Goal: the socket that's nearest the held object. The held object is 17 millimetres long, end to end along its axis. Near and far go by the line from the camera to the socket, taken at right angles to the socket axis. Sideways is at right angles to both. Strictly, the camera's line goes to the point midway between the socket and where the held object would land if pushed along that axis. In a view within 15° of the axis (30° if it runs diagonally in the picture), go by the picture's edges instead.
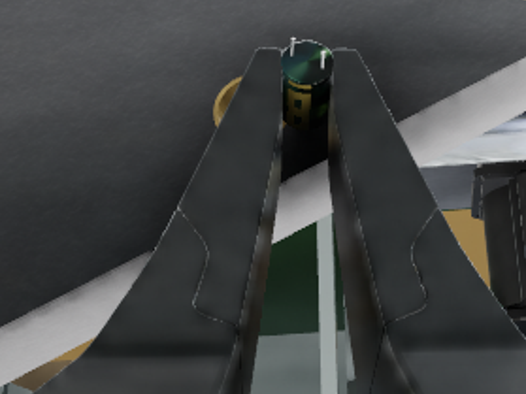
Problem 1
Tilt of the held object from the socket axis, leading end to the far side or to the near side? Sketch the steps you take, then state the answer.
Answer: Leading end at [304, 110]
10 mm back along its center line: [306, 73]
If it were straight, that would be at [296, 83]
The difference has a component of 6.8 px to the far side
At about 5.86 px/mm, that's 6.8 / 5.86 = 1.2 mm
Its back end leans asin(1.2 / 10) = 7° that way, so its leading end points to the near side
=> Near side

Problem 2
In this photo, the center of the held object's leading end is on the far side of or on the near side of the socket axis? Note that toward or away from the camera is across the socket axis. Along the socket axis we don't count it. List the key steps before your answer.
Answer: Leading end at [304, 110], socket at [251, 110]
Gap along the axis ≈ 4.2 mm
Pushed straight in, it lands at [307, 120]
Its miss has a component of 29.1 px to the near side
Scale that way ≈ 5.46 px/mm
Offset = 29.1 / 5.46 = 5.3 mm
=> Near side

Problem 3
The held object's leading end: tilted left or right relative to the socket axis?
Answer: Left

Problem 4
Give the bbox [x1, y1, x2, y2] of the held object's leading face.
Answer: [278, 89, 330, 132]

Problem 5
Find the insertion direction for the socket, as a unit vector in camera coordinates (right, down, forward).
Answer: [0.05, 0.42, 0.91]

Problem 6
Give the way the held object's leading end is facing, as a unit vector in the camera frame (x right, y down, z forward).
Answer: [-0.10, 0.57, 0.82]

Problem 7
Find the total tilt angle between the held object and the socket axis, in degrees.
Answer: 13
